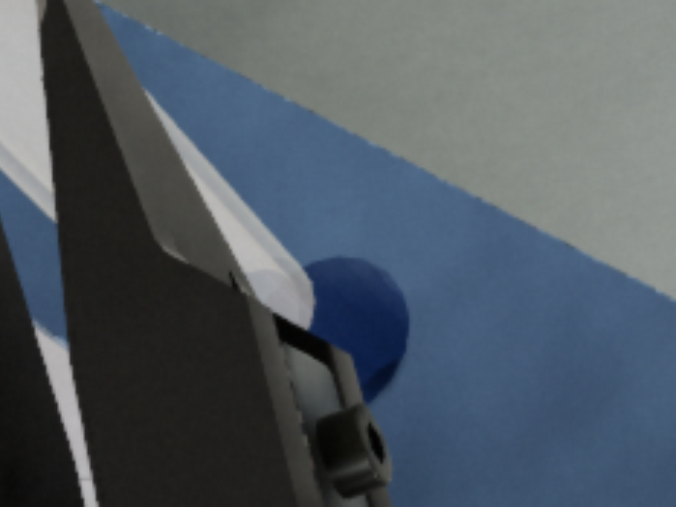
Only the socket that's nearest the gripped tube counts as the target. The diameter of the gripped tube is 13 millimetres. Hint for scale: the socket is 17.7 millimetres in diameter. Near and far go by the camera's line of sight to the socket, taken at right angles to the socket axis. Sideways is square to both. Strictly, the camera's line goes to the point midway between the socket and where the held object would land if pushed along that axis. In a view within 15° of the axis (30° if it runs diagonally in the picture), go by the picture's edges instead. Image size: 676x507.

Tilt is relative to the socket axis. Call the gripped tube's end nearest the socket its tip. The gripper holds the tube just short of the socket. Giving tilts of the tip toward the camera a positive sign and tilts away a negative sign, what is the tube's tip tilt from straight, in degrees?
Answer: +3.0°
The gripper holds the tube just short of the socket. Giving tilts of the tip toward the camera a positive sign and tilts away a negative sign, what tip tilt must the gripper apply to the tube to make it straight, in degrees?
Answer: -3.0°
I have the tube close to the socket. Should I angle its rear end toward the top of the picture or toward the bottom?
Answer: Bottom
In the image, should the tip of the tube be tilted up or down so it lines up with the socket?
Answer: up
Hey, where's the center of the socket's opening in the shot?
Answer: (326, 337)
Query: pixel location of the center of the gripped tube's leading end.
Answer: (252, 316)
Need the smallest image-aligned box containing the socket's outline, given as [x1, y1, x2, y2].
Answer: [247, 256, 408, 424]
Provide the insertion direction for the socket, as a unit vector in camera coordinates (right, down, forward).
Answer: [0.44, 0.56, 0.70]
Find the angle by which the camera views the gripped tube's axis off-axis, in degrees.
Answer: 40.0 degrees
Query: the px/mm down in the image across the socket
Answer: 10.1
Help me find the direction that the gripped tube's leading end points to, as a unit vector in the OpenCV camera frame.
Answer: [0.44, 0.61, 0.66]
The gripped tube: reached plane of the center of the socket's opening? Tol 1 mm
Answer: No
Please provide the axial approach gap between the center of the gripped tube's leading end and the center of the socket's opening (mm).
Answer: 11.6 mm
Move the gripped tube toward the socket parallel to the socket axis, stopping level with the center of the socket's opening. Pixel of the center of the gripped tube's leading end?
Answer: (304, 364)
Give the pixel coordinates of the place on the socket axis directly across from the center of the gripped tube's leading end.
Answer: (276, 288)
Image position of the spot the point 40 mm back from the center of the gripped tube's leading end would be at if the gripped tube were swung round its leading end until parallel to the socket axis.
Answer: (27, 105)
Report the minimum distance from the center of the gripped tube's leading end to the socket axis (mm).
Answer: 3.5 mm
